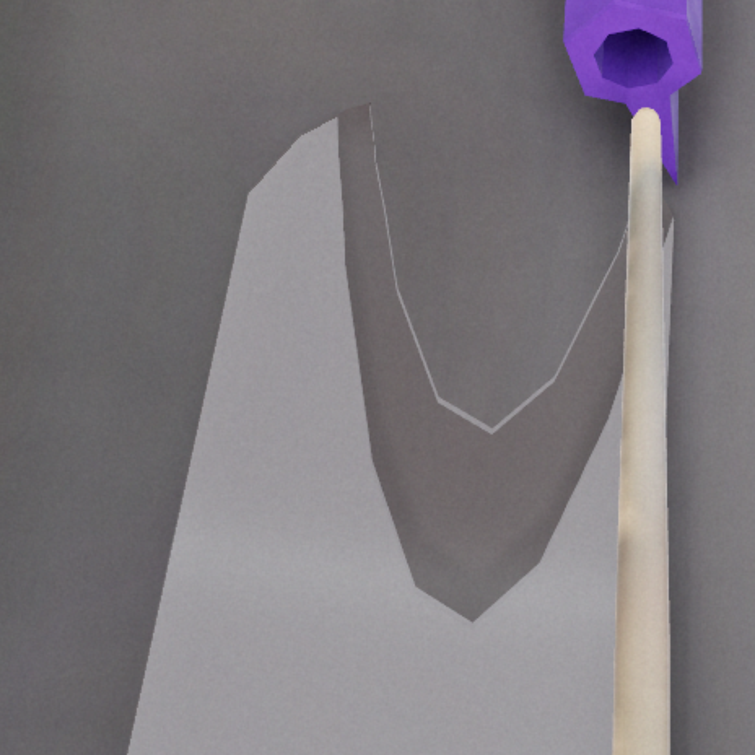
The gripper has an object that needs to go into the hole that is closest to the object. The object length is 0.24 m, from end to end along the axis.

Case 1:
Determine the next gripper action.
Swing the object's rear end 3° toward the viewer, pivoting on its leading end. Shift the object 1.5 mm to the left and 2.0 mm toward the viewer. Then guide it straight in.
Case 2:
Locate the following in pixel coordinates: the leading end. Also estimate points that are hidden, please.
(646, 113)
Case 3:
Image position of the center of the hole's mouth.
(633, 59)
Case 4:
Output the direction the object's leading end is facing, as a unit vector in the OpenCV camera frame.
[0.02, -0.94, 0.35]
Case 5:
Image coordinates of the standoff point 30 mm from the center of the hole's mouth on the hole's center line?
(627, 285)
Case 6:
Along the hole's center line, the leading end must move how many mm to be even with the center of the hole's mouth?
5.9 mm
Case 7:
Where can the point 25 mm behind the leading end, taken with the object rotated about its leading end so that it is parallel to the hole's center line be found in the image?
(642, 304)
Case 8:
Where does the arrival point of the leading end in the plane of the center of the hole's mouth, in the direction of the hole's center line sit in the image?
(646, 72)
